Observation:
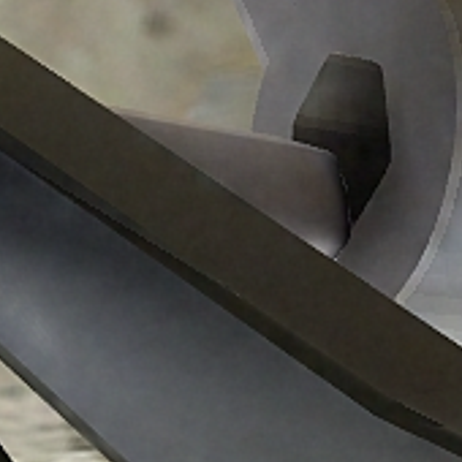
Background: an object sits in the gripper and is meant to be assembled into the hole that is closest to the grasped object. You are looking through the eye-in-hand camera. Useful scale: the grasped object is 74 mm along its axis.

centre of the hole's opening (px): x=338, y=142
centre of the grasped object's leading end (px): x=293, y=215
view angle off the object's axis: 38°
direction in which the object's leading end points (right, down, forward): [0.73, 0.12, 0.67]
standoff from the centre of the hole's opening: 3.8 mm
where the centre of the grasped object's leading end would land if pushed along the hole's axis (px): x=342, y=221

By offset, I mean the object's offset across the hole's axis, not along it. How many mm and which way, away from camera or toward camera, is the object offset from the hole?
2.0 mm toward the camera.

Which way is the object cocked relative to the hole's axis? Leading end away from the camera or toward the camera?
away

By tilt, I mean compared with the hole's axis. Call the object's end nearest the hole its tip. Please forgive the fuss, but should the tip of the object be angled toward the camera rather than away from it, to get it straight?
Yes
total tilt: 23°
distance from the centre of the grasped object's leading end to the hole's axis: 5.7 mm
